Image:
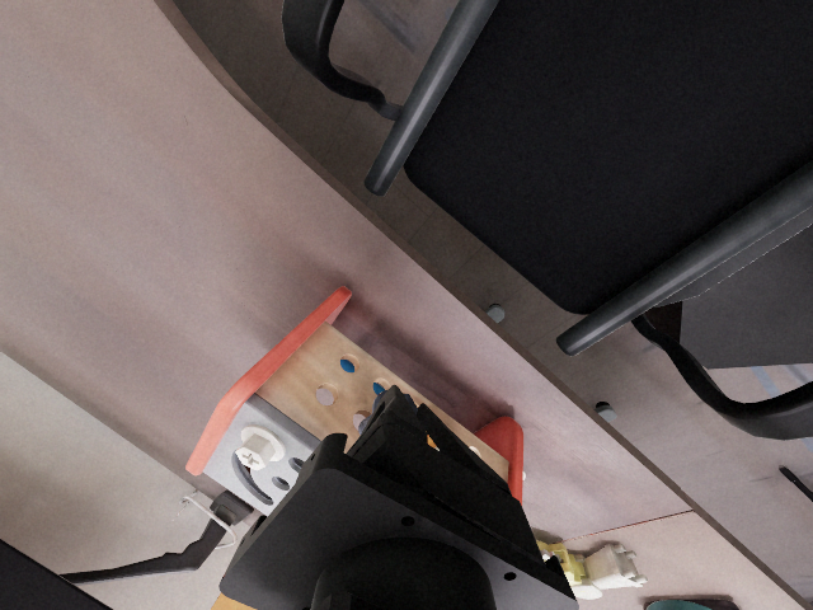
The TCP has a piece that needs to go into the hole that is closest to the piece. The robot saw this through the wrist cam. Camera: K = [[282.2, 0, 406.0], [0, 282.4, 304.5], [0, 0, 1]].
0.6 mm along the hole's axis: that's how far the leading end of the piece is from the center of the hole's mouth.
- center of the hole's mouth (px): [363, 421]
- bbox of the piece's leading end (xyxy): [357, 420, 374, 440]
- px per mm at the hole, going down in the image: 1.3
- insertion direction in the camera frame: [-0.52, 0.58, 0.63]
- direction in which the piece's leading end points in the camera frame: [-0.54, 0.55, 0.63]
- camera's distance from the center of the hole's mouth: 23.7 cm
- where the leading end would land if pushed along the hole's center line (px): [366, 430]

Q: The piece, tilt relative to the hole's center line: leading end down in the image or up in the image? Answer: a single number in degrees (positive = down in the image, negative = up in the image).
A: -1.2

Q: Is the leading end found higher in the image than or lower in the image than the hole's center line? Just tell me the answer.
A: lower

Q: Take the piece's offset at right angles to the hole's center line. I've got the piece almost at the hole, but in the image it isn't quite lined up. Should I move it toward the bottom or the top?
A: top
